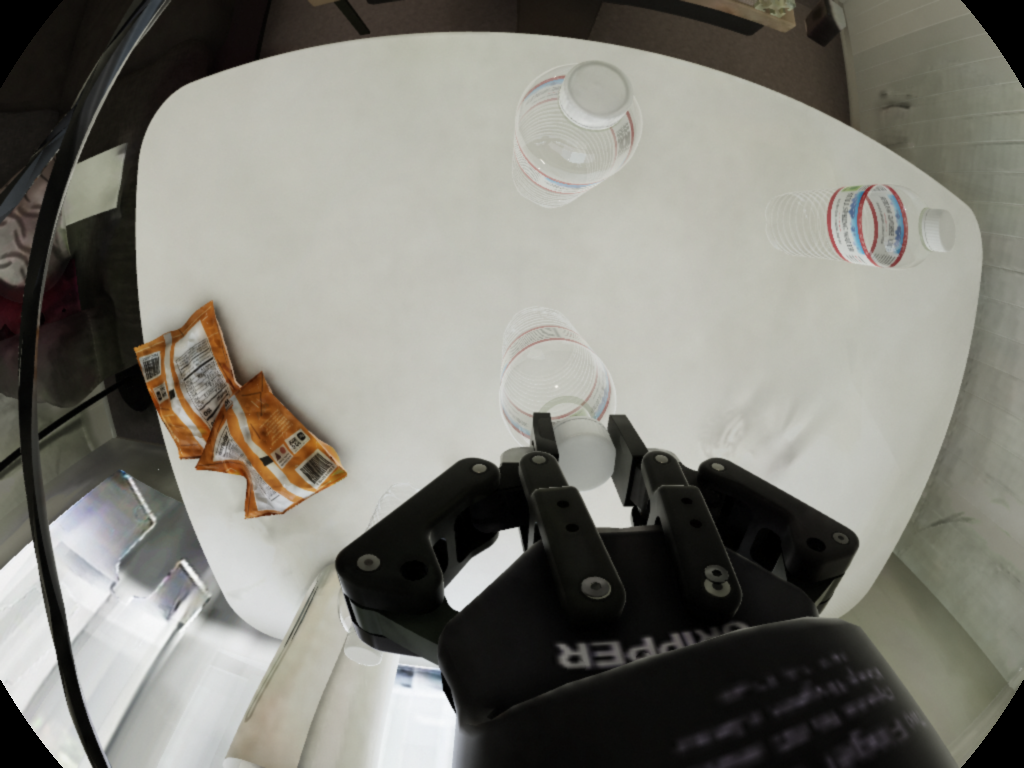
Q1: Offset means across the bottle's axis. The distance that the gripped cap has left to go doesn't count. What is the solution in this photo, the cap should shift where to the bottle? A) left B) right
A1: A
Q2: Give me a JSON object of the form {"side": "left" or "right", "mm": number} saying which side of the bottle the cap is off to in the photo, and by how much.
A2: {"side": "right", "mm": 1.9}
